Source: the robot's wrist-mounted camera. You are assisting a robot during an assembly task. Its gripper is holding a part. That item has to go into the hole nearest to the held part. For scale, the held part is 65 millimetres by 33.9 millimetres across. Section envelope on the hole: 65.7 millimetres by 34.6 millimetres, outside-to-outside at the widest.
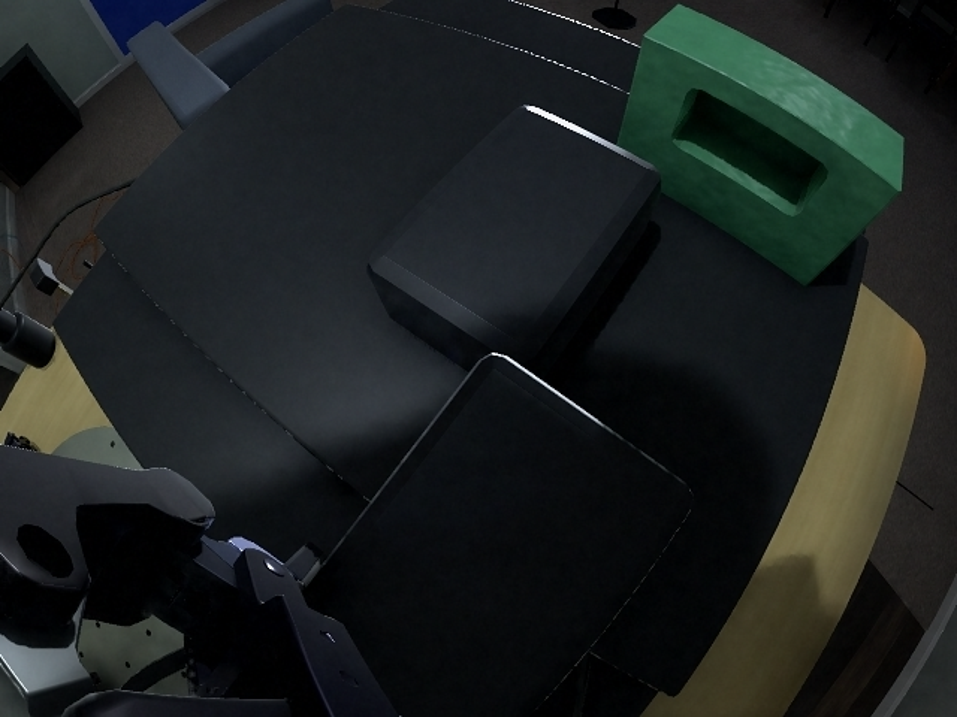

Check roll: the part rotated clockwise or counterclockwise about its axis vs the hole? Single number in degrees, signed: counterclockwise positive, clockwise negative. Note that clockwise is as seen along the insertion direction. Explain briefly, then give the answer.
Across its leading end, its midline runs from [497, 360] to [681, 490]
Matched to the hole, that would run from [497, 360] to [682, 490]
So it's rolled about 1° clockwise
Final answer: -1
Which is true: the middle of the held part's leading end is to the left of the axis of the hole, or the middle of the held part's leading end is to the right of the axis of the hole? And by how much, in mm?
right, 0.2 mm
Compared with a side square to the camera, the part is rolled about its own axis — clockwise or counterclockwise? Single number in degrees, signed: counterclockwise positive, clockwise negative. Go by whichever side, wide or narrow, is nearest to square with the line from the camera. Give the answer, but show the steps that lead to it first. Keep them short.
Across its leading end, its midline runs from [497, 360] to [681, 490]
Square to the camera, that would run from [497, 361] to [683, 490]
So it's rolled about 3° clockwise
Final answer: -3
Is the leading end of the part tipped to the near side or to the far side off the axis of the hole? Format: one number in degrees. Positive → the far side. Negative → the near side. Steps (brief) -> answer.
If it were straight, the part would be seen about 74° from end-on
It's seen about 79° from end-on
Its tail end leans 79 - 74 = 5° to the far side, so its leading end points to the near side
Final answer: -5
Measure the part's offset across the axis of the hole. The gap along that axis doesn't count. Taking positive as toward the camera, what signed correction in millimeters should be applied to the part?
-4.1 mm
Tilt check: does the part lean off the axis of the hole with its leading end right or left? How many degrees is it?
right, 1 degree
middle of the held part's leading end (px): [590, 426]
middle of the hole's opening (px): [747, 153]
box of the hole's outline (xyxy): [668, 83, 832, 220]
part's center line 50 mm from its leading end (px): [477, 577]
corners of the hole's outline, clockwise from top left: [689, 83], [832, 170], [794, 220], [668, 142]
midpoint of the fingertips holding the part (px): [410, 641]
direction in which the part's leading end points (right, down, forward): [0.60, -0.78, 0.16]
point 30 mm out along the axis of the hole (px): [726, 194]
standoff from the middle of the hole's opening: 135.1 mm
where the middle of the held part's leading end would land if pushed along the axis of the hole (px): [750, 146]
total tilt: 5 degrees
